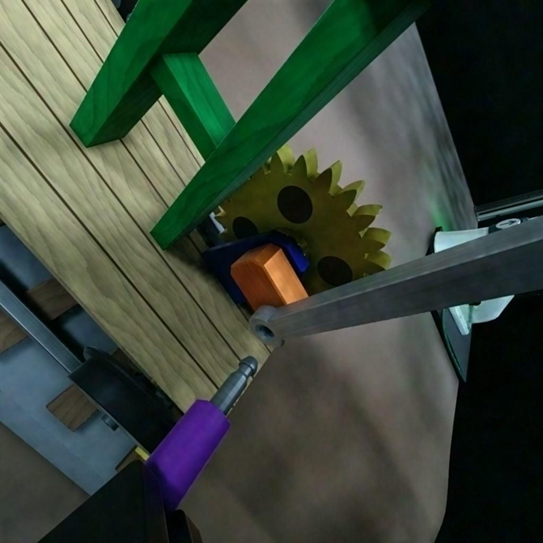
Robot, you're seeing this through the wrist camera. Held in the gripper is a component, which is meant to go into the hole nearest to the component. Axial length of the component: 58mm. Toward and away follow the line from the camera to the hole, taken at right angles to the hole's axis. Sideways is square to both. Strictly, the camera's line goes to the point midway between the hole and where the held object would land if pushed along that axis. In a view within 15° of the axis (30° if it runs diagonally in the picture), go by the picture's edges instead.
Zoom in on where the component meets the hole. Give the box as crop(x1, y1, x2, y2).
crop(170, 320, 330, 480)
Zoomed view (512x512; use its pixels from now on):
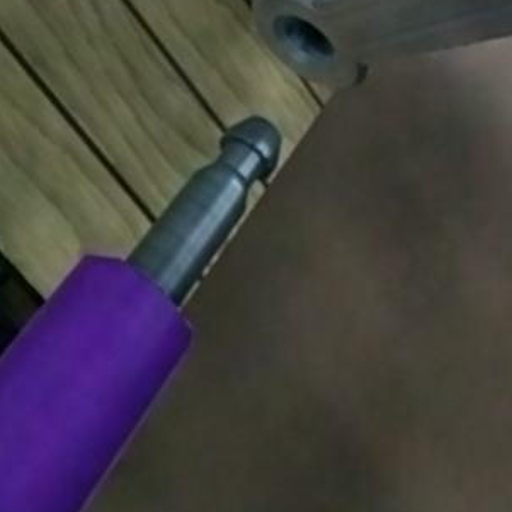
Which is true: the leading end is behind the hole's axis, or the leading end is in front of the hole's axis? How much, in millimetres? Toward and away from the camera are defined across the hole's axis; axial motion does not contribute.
1.1 mm in front
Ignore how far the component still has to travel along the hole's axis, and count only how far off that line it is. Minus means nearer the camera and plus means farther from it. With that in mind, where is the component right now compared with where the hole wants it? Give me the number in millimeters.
-1.1 mm
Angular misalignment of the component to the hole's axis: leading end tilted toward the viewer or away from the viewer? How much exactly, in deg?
7.5° away
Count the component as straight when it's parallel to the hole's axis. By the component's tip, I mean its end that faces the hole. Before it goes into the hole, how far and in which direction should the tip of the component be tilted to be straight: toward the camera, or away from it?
7.5° toward the camera
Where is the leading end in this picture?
[265, 130]
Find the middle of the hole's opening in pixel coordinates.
[304, 42]
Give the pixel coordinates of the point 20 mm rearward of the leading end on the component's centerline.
[136, 304]
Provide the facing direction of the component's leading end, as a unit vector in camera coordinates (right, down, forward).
[0.49, -0.49, 0.73]
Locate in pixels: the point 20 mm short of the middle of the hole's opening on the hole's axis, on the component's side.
[188, 191]
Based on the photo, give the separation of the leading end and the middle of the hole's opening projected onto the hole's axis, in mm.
11.0
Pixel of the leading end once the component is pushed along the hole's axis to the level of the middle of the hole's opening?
[324, 52]
